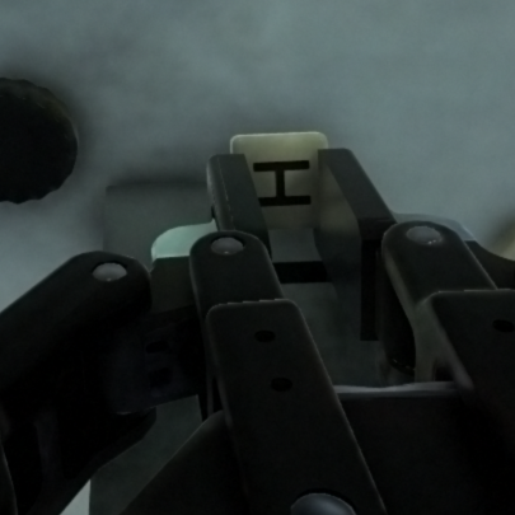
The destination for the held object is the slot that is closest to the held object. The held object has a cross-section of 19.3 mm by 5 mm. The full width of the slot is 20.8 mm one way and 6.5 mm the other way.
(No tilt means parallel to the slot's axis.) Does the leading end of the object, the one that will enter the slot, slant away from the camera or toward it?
toward

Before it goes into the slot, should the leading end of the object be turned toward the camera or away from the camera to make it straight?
away

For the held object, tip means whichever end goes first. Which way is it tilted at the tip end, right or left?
right

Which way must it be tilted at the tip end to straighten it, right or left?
left
